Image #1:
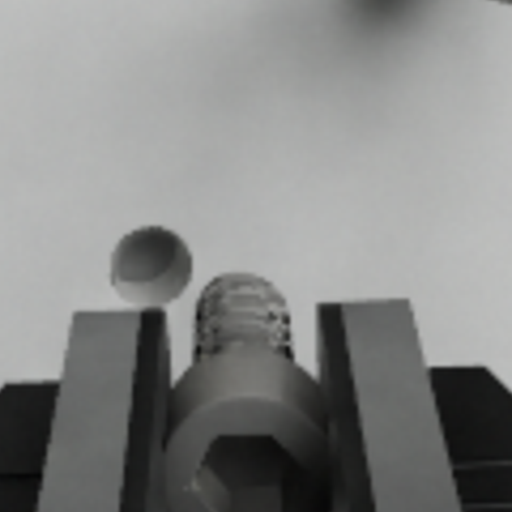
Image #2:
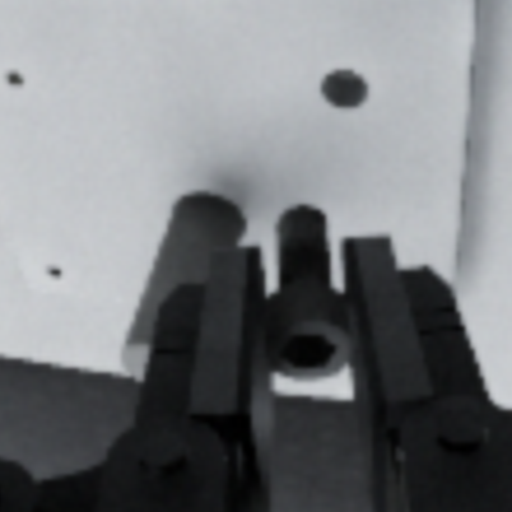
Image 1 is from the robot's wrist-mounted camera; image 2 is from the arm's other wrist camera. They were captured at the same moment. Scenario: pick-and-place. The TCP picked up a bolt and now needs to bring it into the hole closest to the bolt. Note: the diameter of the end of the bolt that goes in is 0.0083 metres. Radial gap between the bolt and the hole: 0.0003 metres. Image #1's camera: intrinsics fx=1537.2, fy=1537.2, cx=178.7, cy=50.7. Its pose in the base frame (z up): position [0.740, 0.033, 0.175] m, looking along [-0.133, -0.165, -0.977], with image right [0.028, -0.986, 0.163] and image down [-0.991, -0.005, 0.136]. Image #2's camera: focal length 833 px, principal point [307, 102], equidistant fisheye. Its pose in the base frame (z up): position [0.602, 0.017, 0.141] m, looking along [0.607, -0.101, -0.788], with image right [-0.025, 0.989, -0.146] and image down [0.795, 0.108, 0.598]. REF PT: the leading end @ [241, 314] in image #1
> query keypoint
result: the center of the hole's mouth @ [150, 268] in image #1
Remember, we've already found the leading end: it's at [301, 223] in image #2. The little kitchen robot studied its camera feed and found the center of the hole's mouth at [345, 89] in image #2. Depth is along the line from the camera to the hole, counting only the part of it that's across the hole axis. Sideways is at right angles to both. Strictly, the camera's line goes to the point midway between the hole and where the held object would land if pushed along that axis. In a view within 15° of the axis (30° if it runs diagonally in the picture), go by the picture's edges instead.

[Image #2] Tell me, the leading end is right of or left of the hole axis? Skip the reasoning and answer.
Left
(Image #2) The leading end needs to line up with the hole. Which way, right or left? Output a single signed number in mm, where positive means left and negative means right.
-3
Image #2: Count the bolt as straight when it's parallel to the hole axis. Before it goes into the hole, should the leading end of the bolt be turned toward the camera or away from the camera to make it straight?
toward
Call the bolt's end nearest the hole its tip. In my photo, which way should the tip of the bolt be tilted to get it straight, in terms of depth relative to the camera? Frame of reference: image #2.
Toward the camera
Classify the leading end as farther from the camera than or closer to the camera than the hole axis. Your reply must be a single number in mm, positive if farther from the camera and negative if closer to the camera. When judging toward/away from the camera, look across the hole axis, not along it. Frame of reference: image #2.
+5
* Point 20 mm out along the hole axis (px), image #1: [181, 325]
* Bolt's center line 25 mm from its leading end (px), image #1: [248, 456]
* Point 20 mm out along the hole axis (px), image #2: [332, 158]
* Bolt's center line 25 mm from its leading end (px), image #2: [307, 335]
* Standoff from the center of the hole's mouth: 31 mm
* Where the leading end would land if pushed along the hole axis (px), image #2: [326, 107]
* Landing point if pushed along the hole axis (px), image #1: [182, 226]
